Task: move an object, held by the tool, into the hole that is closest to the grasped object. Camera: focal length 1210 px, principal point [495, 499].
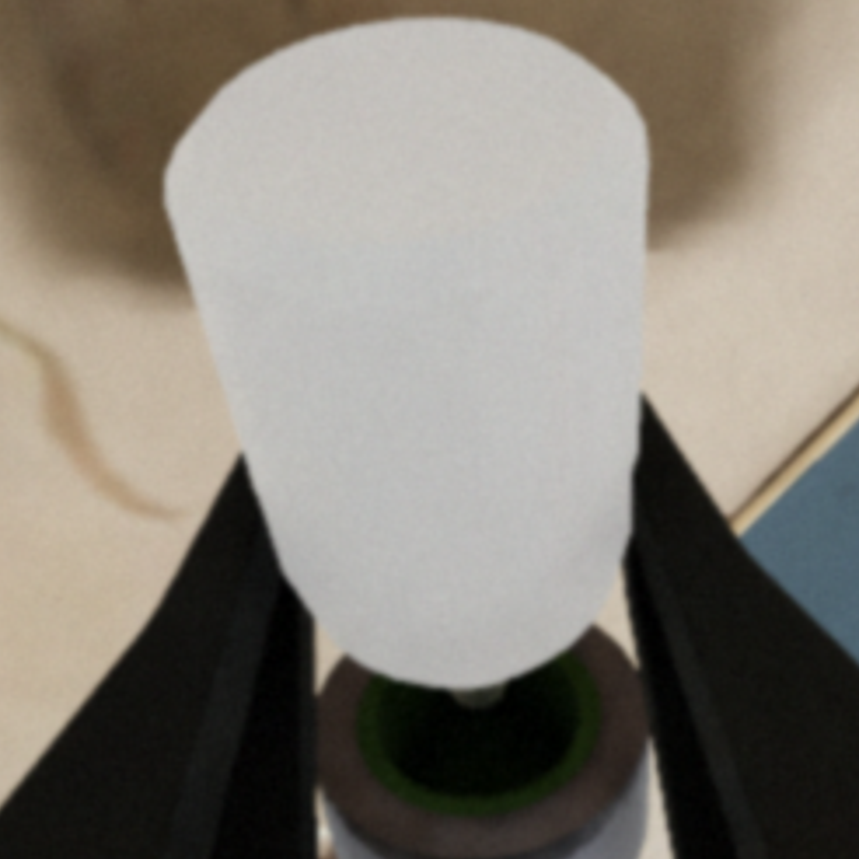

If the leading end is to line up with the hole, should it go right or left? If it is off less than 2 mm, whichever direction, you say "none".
none
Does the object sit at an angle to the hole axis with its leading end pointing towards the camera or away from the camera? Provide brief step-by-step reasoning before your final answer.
If it were straight, the object would be seen about 41° from end-on
It's seen about 34° from end-on
Its tail end leans 41 - 34 = 7° towards the camera, so its leading end points away from the camera
=> Away
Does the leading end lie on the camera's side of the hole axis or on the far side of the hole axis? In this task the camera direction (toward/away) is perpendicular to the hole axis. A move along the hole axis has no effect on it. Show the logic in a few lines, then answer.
Leading end at [478, 684], hole at [478, 712]
Gap along the axis ≈ 0.5 mm
Pushed straight in, it lands at [478, 687]
Its miss has a component of 24.7 px away from the camera
Scale that way ≈ 5.95 px/mm
Offset = 24.7 / 5.95 = 4.2 mm
=> Far side
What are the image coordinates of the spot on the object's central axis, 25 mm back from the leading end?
[461, 564]
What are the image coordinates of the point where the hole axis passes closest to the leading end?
[477, 709]
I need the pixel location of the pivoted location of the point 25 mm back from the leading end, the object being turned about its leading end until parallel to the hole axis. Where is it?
[461, 544]
